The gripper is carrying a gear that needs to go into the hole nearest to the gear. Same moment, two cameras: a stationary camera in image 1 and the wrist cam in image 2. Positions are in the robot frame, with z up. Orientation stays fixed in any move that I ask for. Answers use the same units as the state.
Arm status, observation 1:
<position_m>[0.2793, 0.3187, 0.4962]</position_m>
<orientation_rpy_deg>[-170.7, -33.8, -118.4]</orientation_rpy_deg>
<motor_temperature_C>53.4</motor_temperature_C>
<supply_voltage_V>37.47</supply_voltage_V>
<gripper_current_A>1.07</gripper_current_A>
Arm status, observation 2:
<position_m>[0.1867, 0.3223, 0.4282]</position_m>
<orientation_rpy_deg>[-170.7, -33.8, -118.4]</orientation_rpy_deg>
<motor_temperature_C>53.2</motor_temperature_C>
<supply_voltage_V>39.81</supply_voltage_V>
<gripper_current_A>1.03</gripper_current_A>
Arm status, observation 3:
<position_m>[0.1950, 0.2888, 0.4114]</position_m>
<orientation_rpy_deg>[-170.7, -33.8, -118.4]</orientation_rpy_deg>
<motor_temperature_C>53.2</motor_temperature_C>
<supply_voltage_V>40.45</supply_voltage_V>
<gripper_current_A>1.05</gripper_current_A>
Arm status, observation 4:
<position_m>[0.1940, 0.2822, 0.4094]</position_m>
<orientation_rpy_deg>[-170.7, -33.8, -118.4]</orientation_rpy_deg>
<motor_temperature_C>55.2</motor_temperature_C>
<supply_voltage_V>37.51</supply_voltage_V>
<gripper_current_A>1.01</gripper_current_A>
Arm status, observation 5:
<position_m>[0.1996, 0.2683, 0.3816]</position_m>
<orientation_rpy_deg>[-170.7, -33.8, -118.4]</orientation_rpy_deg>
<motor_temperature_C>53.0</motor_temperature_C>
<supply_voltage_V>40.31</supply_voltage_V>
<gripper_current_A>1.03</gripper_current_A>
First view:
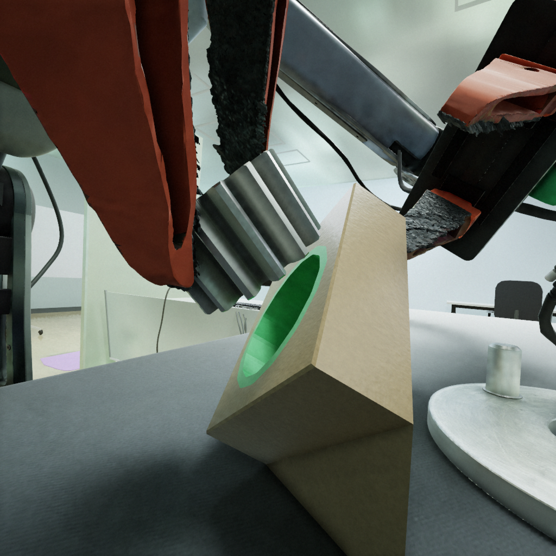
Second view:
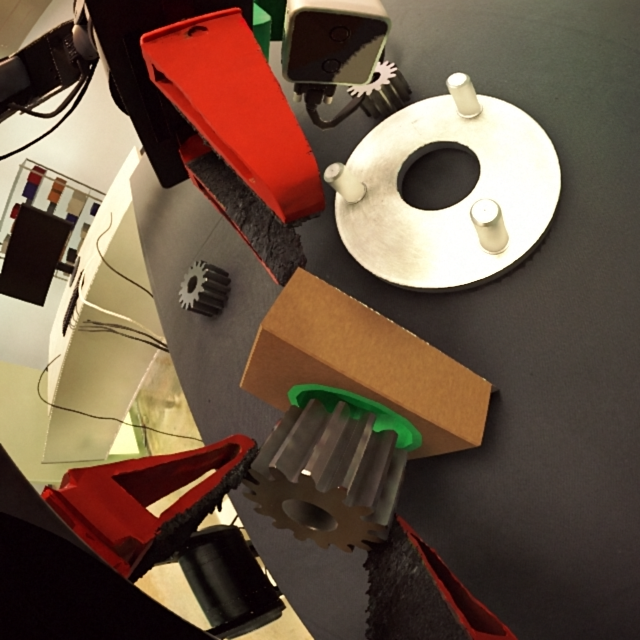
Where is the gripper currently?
[0.1996, 0.2683, 0.3816]
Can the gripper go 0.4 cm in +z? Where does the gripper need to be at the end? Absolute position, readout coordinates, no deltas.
[0.1996, 0.2683, 0.3856]
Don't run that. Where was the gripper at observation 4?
[0.1940, 0.2822, 0.4094]
